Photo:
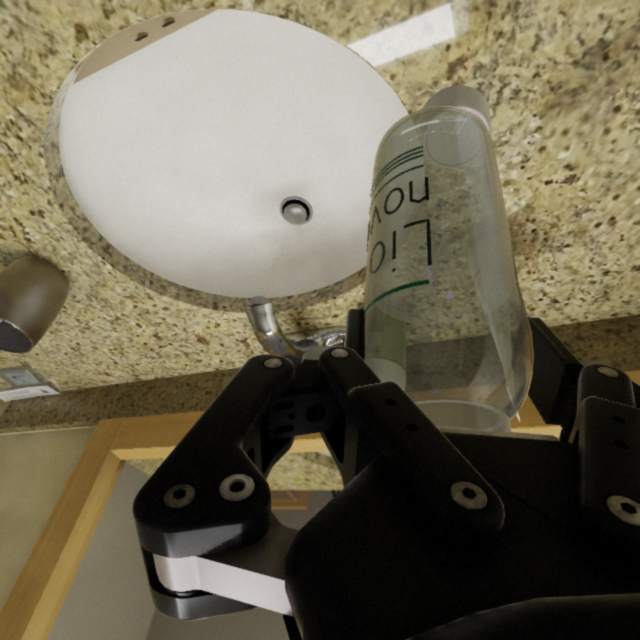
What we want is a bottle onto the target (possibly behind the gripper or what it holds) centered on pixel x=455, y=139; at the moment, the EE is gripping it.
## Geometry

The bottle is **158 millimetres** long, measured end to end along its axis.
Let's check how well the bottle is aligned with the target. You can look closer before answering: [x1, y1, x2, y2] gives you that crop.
[250, 40, 550, 340]
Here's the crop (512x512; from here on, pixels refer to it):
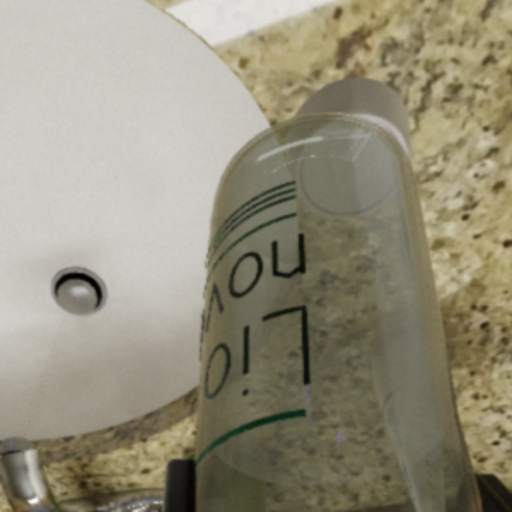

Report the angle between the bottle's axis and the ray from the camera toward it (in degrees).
39°

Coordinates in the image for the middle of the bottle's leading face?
(310, 198)

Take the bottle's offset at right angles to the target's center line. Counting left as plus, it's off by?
11.9 mm

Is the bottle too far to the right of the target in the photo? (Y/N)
N

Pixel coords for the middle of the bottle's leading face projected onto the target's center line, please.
(354, 192)

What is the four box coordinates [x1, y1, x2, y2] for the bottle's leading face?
[215, 109, 411, 268]

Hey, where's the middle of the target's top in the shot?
(351, 170)

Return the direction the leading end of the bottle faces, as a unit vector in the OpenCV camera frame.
[0.10, -0.86, 0.49]

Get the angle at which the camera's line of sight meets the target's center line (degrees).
28°

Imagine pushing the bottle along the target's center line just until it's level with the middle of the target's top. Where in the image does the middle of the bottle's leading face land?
(309, 176)

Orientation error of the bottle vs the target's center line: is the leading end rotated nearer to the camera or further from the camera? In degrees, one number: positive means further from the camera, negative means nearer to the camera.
-11

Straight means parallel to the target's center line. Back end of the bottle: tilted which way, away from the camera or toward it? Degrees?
Away from the camera, 11°

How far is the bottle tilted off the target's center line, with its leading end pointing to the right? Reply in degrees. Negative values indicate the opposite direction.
1

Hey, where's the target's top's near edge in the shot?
(346, 113)

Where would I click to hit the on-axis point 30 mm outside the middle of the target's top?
(359, 224)

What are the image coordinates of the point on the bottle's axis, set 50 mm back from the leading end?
(317, 330)

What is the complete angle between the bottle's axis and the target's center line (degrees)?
11°
